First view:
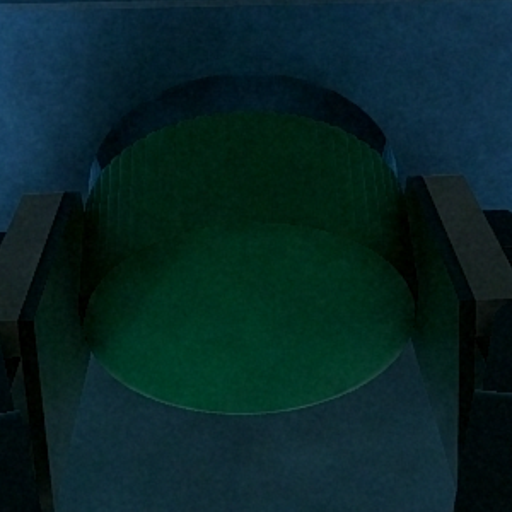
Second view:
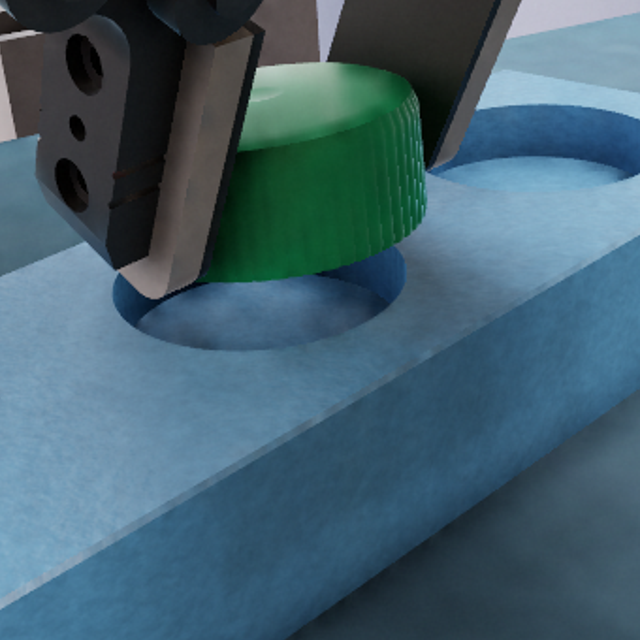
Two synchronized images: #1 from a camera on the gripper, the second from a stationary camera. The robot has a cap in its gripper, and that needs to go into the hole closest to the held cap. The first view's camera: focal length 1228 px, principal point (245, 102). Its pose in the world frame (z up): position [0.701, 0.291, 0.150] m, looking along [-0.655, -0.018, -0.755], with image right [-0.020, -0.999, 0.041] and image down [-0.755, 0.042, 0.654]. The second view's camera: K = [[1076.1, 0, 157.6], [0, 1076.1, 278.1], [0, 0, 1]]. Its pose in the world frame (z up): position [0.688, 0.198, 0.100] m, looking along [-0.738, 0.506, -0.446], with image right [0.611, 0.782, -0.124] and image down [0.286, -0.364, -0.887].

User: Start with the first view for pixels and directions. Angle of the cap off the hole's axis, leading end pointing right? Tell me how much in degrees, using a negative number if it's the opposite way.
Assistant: 0
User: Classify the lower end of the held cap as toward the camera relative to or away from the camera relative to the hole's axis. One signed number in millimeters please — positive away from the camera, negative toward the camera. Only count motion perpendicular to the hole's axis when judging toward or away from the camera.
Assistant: -4.3
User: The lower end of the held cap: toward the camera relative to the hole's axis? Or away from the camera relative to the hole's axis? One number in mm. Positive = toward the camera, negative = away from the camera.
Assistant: 4.3
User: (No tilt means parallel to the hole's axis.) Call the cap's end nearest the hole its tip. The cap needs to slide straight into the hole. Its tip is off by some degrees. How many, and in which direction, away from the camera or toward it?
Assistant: 4 degrees, toward the camera.
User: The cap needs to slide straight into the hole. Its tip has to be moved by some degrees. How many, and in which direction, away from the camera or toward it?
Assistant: 4 degrees, away from the camera.
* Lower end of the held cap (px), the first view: (245, 222)
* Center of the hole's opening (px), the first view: (243, 191)
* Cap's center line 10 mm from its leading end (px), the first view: (248, 284)
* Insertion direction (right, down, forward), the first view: [-0.04, -0.65, 0.76]
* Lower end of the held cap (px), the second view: (272, 219)
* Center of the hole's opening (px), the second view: (257, 275)
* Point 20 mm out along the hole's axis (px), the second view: (245, 146)
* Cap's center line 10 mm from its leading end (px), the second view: (263, 151)
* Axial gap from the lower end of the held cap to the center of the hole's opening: 10.0 mm
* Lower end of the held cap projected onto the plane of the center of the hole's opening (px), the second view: (277, 283)
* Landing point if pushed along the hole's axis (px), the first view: (242, 169)
